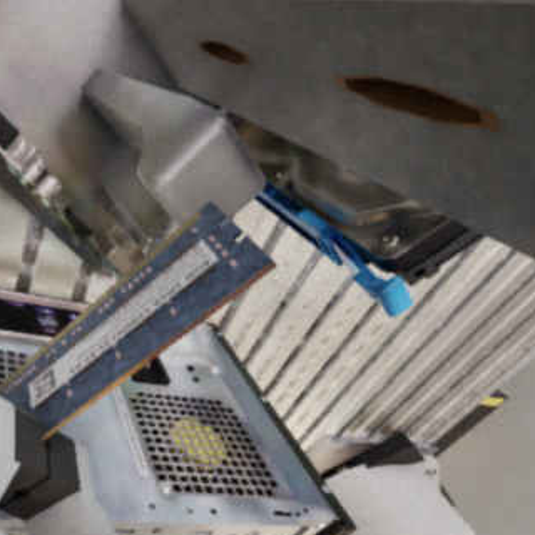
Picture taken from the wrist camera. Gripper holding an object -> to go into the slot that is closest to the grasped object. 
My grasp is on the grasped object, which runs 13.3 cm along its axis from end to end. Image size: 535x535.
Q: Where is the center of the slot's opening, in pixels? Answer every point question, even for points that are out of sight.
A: [402, 97]

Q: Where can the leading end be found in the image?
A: [240, 229]

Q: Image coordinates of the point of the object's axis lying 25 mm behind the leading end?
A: [144, 307]

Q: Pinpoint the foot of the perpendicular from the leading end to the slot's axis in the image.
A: [240, 231]

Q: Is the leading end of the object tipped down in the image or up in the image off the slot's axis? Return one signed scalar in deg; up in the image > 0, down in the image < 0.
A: -1

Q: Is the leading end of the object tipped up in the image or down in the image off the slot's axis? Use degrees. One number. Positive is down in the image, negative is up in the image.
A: 1

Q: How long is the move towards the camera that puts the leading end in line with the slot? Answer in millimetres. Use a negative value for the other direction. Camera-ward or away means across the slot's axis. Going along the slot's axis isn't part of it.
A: -2

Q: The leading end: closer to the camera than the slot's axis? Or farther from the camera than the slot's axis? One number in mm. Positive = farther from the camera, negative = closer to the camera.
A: -2
